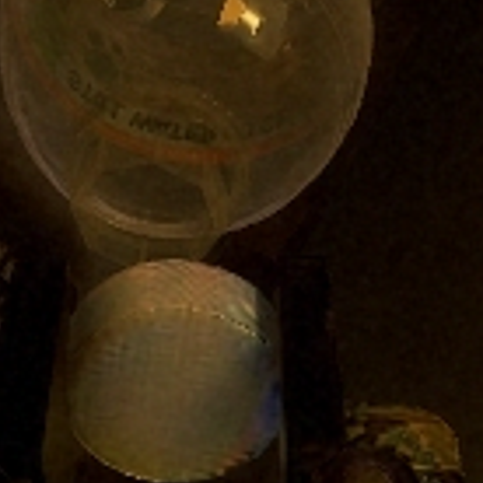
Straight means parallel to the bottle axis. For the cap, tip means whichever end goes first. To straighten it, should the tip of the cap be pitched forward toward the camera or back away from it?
The tip should be pitched forward toward the camera.
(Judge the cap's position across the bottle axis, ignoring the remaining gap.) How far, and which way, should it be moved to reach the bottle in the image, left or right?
7.7 mm left
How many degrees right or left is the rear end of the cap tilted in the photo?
5° right.
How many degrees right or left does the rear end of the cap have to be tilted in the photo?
5° left.
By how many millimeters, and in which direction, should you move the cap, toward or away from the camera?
8.1 mm away from the camera
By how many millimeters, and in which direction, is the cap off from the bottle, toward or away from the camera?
8.1 mm toward the camera
